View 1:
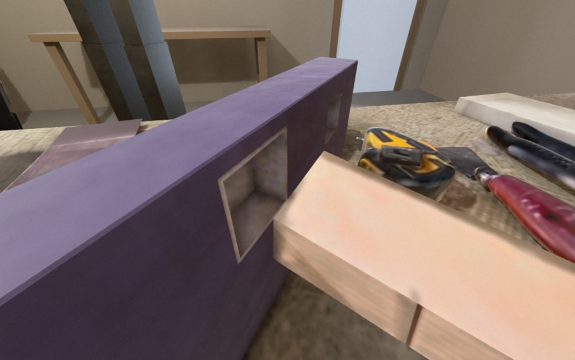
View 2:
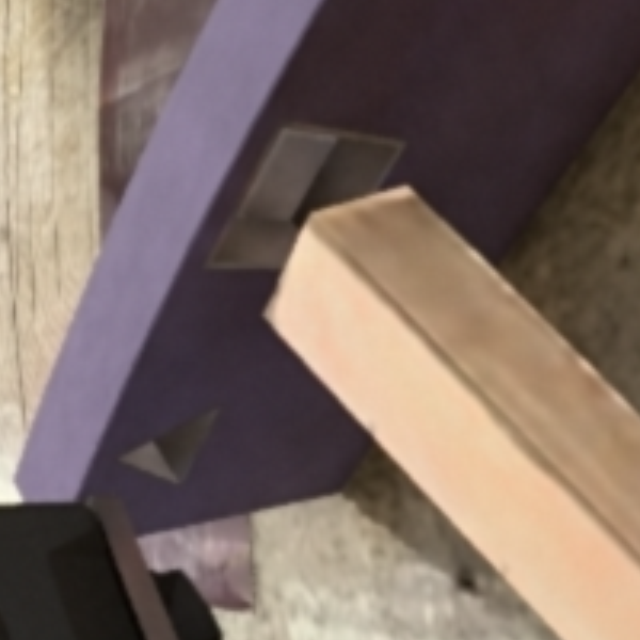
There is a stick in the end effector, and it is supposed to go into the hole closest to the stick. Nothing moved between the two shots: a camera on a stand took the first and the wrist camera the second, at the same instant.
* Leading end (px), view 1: (297, 207)
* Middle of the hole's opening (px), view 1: (263, 193)
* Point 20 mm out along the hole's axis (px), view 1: (319, 213)
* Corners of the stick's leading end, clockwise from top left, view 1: (323, 150), (311, 200), (273, 258), (273, 218)
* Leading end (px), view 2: (335, 249)
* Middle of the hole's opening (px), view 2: (306, 202)
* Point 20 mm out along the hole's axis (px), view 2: (361, 266)
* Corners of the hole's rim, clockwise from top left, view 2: (283, 128), (398, 146), (326, 264), (212, 262)
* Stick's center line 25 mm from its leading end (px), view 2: (422, 339)
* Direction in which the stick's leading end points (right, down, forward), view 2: [-0.68, -0.72, 0.16]
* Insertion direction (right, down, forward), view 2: [-0.60, -0.73, 0.33]
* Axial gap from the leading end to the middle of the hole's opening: 13 mm
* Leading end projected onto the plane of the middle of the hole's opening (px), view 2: (299, 207)
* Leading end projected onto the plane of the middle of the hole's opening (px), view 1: (260, 193)

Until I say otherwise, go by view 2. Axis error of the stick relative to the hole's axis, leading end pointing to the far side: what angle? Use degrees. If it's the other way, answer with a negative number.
-10

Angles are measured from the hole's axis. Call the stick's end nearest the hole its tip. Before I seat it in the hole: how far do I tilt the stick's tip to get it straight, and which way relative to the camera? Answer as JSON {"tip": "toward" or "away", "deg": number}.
{"tip": "away", "deg": 10}

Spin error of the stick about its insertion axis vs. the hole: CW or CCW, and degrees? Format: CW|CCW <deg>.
CCW 11

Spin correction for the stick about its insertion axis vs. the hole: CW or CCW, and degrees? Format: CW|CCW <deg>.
CW 11

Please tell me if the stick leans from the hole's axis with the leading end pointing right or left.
Left

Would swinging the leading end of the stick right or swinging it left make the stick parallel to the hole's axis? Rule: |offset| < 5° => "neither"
neither

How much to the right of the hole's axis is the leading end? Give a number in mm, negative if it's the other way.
-2

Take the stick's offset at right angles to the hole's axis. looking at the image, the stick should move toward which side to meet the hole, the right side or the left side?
the right side

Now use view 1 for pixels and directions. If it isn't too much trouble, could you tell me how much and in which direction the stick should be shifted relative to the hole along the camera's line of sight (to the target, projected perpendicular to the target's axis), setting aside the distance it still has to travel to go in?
2 mm away from the camera
